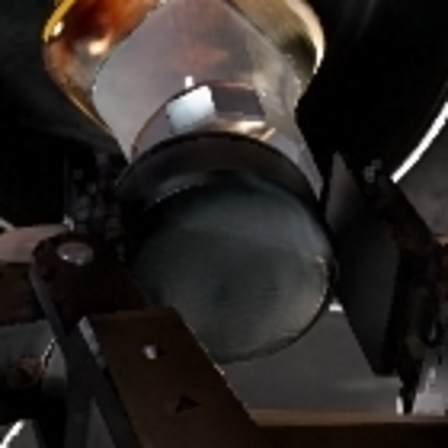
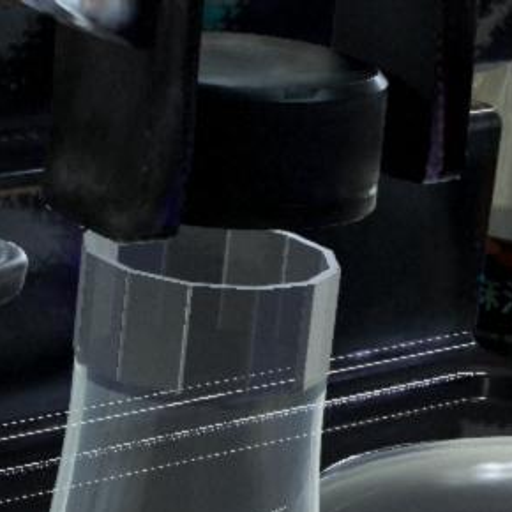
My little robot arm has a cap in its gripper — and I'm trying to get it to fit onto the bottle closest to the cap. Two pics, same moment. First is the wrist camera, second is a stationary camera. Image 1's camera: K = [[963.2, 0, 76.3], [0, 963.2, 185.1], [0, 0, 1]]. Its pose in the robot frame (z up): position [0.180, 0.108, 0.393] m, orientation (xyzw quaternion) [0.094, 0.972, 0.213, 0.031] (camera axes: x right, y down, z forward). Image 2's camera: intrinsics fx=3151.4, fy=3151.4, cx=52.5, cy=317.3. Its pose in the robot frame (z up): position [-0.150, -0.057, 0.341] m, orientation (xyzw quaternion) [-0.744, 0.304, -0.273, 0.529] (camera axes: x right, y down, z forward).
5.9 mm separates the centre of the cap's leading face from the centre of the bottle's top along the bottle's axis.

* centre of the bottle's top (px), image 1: [229, 197]
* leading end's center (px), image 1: [212, 224]
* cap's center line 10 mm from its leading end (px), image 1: [219, 250]
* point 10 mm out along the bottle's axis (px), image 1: [236, 221]
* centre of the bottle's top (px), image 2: [211, 251]
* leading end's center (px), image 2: [223, 201]
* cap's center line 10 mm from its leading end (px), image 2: [230, 128]
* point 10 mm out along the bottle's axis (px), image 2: [219, 178]
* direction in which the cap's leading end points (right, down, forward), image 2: [-0.07, 0.95, 0.29]
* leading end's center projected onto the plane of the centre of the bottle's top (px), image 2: [219, 243]
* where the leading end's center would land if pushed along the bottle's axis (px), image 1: [209, 210]

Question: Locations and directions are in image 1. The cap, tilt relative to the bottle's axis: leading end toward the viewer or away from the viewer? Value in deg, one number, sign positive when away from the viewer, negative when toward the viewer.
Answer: -1

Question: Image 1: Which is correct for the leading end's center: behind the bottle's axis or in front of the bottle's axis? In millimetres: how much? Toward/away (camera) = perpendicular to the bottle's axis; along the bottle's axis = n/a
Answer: behind, 2 mm

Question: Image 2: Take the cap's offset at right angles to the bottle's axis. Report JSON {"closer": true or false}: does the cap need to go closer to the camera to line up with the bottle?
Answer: {"closer": true}

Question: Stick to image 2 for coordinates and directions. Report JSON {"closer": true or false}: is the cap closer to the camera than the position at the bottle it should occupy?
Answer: {"closer": false}
